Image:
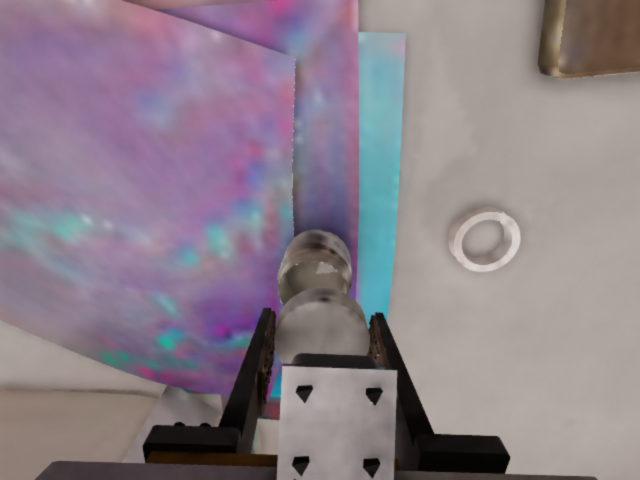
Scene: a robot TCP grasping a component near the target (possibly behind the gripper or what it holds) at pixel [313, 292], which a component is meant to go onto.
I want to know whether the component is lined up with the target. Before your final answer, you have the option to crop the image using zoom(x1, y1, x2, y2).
zoom(270, 230, 420, 380)
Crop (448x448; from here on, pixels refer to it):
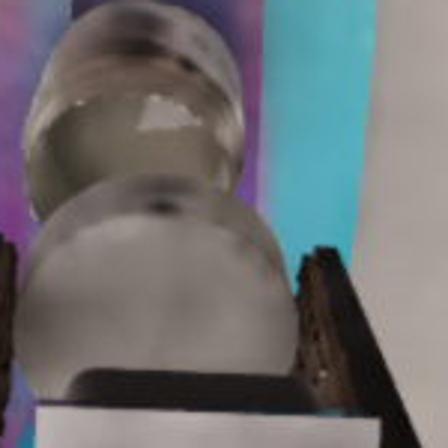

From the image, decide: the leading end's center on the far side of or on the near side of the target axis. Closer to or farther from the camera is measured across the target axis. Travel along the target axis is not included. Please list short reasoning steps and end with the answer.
Leading end at (154, 288), target at (128, 185)
Gap along the axis ≈ 30.9 mm
Pushed straight on, it lands at (161, 202)
Its miss has a component of 13.5 px to the far side
Scale that way ≈ 4.09 px/mm
Offset = 13.5 / 4.09 = 3.3 mm
=> far side

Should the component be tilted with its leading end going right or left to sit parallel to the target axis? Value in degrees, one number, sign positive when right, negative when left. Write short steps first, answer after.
Leading end at (154, 288)
10 mm back along its center line: (155, 321)
If it were straight, that would be at (151, 322)
The difference has a component of 3.4 px right
At about 5.65 px/mm, that's 3.4 / 5.65 = 0.6 mm
Its rear end leans asin(0.6 / 10) = 3° that way, so its leading end points left
=> +3

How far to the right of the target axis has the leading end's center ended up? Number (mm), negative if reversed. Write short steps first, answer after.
Leading end at (154, 288), target at (128, 185)
Gap along the axis ≈ 30.9 mm
Pushed straight on, it lands at (161, 202)
Its miss has a component of 34.3 px right
Scale that way ≈ 4.68 px/mm
Offset = 34.3 / 4.68 = 7.3 mm
=> +7.3

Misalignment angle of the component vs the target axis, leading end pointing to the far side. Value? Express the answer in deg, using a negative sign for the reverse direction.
+2
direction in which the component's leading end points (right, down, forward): [-0.01, -0.34, 0.94]
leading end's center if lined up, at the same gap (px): (116, 269)
